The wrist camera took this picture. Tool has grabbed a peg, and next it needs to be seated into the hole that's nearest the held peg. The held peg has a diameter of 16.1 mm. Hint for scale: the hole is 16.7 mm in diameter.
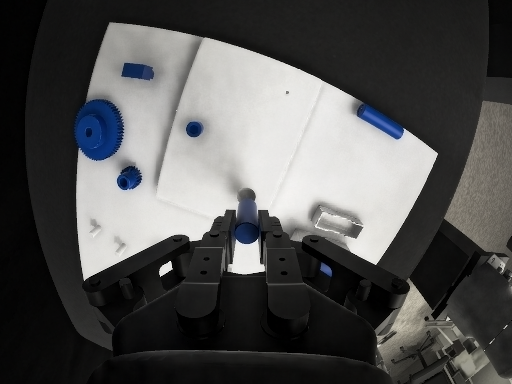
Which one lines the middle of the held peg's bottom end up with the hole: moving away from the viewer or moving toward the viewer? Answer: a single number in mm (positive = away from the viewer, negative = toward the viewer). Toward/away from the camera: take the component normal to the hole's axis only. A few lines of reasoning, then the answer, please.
Leading end at (247,207), hole at (246,196)
Gap along the axis ≈ 12.6 mm
Pushed straight in, it lands at (247,201)
Its miss has a component of 4.5 px away from the viewer
Scale that way ≈ 1.03 px/mm
Offset = 4.5 / 1.03 = 4.4 mm
Answer: -4.4
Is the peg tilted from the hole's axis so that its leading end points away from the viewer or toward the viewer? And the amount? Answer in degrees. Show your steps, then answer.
If it were straight, the peg would be seen about 25° from end-on
It's seen about 21° from end-on
Its rear end leans 25 - 21 = 4° toward the viewer, so its leading end points away from the viewer
Answer: 4° away
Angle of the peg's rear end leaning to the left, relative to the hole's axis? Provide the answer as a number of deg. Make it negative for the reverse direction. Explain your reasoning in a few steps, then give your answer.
Leading end at (247,207)
30 mm back along its center line: (247,221)
If it were straight, that would be at (246,224)
The difference has a component of 0.3 px to the right
At about 1.38 px/mm, that's 0.3 / 1.38 = 0.2 mm
Its rear end leans asin(0.2 / 30) = 0° that way
Answer: 0
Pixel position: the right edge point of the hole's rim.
(255,197)
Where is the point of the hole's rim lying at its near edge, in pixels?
(246,187)
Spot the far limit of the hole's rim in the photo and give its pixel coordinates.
(245,205)
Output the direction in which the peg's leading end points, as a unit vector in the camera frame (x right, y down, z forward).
[-0.03, -0.29, 0.96]
